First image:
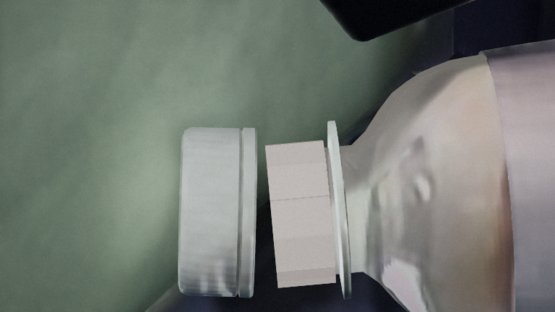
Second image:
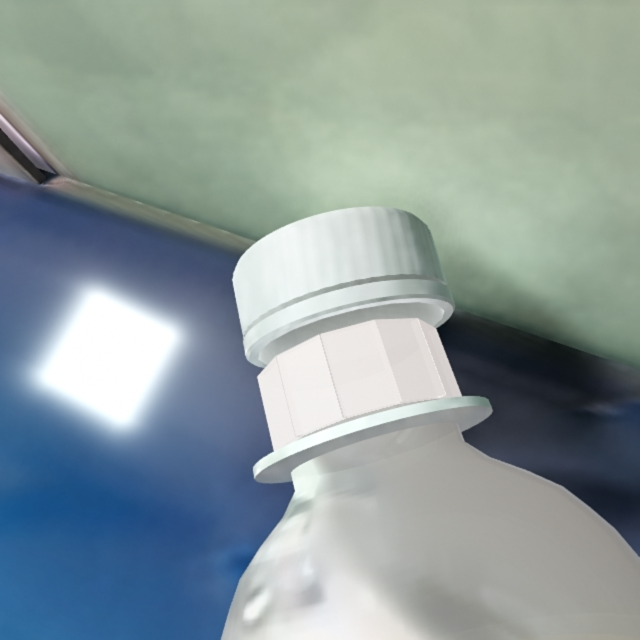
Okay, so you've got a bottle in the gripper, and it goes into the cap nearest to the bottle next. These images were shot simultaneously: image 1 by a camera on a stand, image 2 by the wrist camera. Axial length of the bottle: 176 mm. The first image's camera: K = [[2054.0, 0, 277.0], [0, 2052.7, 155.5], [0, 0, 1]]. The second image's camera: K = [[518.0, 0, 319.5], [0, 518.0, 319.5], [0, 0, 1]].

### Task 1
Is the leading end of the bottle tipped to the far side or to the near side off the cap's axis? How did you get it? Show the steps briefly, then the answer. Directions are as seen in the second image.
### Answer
If it were straight, the bottle would be seen about 78° from end-on
It's seen about 72° from end-on
Its rear end leans 78 - 72 = 6° to the near side, so its leading end points to the far side
Answer: Far side
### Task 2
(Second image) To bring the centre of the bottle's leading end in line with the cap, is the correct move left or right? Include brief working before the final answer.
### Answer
Leading end at [347, 360], cap at [351, 338]
Gap along the axis ≈ 3.8 mm
Pushed straight in, it lands at [342, 340]
Its miss has a component of 9.2 px left
Scale that way ≈ 5.46 px/mm
Offset = 9.2 / 5.46 = 1.7 mm
Answer: Right
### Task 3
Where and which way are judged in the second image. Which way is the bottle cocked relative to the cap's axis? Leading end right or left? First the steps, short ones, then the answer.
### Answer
Leading end at [347, 360]
30 mm back along its center line: [399, 533]
If it were straight, that would be at [390, 534]
The difference has a component of 8.9 px right
At about 6.2 px/mm, that's 8.9 / 6.2 = 1.4 mm
Its rear end leans asin(1.4 / 30) = 3° that way, so its leading end points left
Answer: Left
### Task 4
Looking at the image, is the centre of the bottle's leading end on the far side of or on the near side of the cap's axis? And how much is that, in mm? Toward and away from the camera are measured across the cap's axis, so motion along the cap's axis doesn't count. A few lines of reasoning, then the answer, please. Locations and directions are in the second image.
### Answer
The second image: leading end at [347, 360], cap at [351, 338]
The first image: leading end at [271, 216], cap at [254, 212]
Let g be the gap along the axis, d the offset away from the second image's camera, and s the offset to the right in the second image
s ≈ -1.7 mm
In the second image it looks 3.6 mm out along the axis: 0.97 g + 0.24 d = 3.6
In the first image it looks 0.8 mm across the axis (down is positive): 0.79 d - 0.61 s = 0.8
Solving: g = 3.8 mm, d = -0.3 mm
Answer: Near side, 0.3 mm
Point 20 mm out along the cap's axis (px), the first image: [342, 214]
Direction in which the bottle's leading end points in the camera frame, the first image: [-1.00, 0.09, 0.00]
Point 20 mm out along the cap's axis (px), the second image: [379, 447]
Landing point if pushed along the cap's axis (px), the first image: [254, 215]
